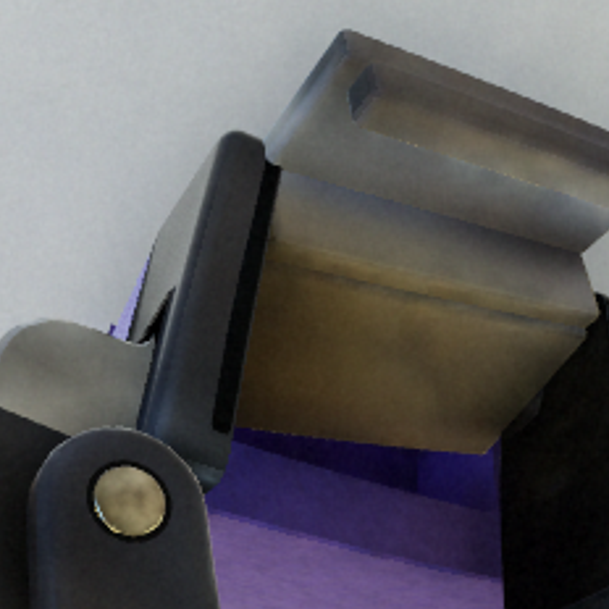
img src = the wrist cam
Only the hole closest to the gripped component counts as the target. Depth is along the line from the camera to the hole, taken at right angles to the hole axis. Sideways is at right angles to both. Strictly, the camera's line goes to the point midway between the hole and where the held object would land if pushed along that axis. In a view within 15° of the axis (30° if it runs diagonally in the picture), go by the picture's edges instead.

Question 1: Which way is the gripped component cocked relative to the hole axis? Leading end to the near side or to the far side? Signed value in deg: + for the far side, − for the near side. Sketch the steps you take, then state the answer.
Leading end at (332, 372)
30 mm back along its center line: (474, 240)
If it were straight, that would be at (459, 219)
The difference has a component of 4.9 px to the near side
At about 5.56 px/mm, that's 4.9 / 5.56 = 0.9 mm
Its tail end leans asin(0.9 / 30) = 2° that way, so its leading end points to the far side
So: 2
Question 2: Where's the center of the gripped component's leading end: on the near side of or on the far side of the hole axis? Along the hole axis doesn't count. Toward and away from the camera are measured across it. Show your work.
Leading end at (332, 372), hole at (355, 410)
Gap along the axis ≈ 6.7 mm
Pushed straight in, it lands at (310, 398)
Its miss has a component of 20.6 px to the near side
Scale that way ≈ 5.71 px/mm
Offset = 20.6 / 5.71 = 3.6 mm
So: near side
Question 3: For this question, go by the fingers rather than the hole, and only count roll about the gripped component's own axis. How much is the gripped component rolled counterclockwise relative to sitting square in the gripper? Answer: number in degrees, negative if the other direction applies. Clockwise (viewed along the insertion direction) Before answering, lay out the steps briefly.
Across its leading end, its midline runs from (325, 306) to (341, 444)
Square in the fingers, that would run from (339, 310) to (325, 440)
So it's rolled about 12° counterclockwise
So: 12
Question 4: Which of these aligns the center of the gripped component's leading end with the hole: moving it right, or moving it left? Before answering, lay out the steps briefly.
Leading end at (332, 372), hole at (355, 410)
Gap along the axis ≈ 6.7 mm
Pushed straight in, it lands at (310, 398)
Its miss has a component of 41.6 px left
Scale that way ≈ 7.58 px/mm
Offset = 41.6 / 7.58 = 5.5 mm
So: right
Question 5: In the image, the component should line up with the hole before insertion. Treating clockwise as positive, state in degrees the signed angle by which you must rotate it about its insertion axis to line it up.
+12°
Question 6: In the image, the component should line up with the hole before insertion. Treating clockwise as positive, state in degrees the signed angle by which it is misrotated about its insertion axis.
-12°
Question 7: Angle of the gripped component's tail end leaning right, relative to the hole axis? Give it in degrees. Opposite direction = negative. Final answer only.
5
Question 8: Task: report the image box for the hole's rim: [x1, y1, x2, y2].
[188, 299, 496, 514]
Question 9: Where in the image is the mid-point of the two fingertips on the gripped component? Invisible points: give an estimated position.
(406, 262)
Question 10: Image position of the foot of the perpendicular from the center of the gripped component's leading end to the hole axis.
(379, 385)
